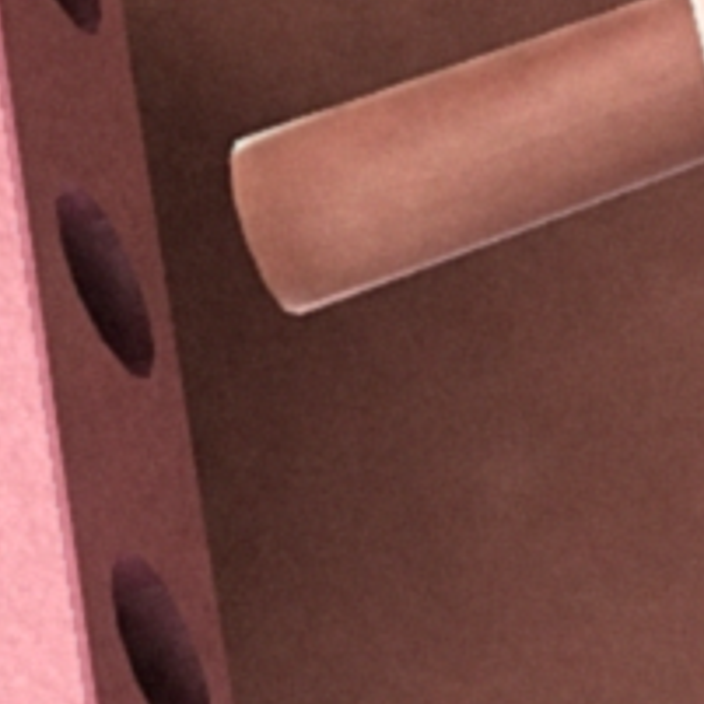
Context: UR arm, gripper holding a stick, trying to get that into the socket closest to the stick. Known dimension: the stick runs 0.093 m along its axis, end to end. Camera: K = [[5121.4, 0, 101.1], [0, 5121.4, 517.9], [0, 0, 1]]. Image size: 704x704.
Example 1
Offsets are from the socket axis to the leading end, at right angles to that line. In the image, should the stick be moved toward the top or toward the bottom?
Top

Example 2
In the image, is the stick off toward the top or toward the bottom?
Bottom

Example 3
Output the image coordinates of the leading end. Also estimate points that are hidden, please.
[268, 227]

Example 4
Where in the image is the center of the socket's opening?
[105, 279]

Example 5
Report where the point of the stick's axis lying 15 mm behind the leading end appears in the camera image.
[484, 155]

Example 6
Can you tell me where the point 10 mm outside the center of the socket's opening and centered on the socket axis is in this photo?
[244, 224]

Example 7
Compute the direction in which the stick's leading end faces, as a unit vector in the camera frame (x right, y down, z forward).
[-0.90, 0.29, 0.32]

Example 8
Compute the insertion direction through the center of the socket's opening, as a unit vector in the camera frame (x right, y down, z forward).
[-0.89, 0.34, 0.29]

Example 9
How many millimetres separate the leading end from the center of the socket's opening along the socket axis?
11 mm

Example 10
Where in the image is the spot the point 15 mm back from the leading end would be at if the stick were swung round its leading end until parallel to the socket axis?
[481, 143]

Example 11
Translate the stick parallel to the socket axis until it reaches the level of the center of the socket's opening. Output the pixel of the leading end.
[112, 289]
